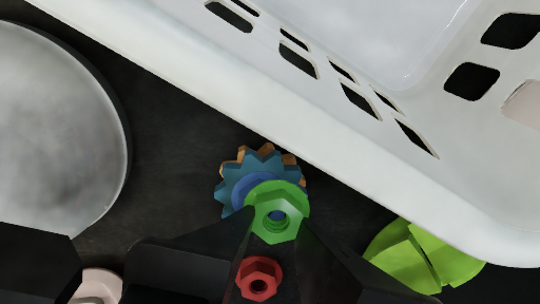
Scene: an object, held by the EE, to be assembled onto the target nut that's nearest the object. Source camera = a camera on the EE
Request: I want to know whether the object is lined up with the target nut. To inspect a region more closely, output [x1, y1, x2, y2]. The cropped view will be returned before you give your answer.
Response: [210, 140, 330, 260]
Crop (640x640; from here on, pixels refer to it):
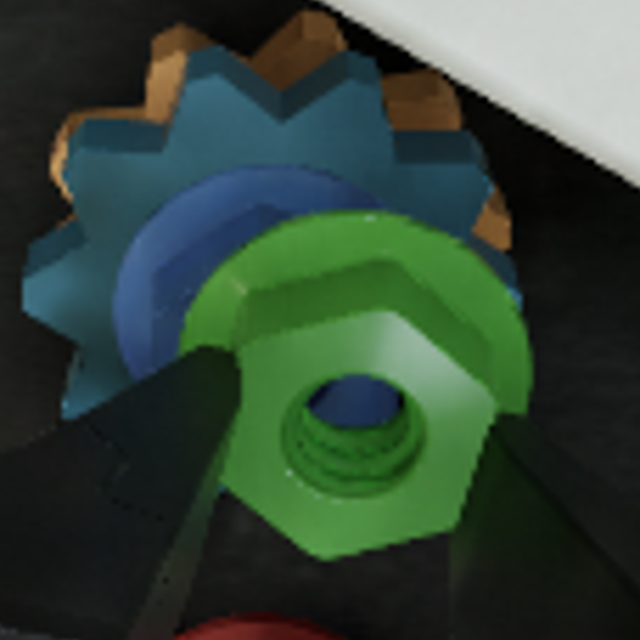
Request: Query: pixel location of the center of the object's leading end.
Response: [353, 366]
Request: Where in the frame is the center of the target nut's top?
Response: [274, 370]
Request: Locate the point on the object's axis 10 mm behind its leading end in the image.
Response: [353, 424]
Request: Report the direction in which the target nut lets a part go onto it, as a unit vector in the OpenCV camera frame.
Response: [-0.04, -0.37, 0.93]
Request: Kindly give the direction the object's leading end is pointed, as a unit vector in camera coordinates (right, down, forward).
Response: [0.02, -0.37, 0.93]
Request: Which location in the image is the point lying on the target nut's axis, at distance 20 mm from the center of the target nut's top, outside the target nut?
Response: [276, 489]
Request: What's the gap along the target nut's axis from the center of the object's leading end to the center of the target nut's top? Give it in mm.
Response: 6 mm
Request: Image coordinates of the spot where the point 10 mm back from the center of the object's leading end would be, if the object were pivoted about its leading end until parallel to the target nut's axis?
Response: [359, 425]
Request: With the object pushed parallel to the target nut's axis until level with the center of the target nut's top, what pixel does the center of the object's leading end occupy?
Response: [350, 332]
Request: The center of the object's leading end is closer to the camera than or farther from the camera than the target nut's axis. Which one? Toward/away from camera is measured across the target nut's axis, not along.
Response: closer
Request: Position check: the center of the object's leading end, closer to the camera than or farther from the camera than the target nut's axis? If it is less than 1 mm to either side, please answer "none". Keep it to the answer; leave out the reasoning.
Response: closer
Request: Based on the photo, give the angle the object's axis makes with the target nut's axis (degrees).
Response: 3°
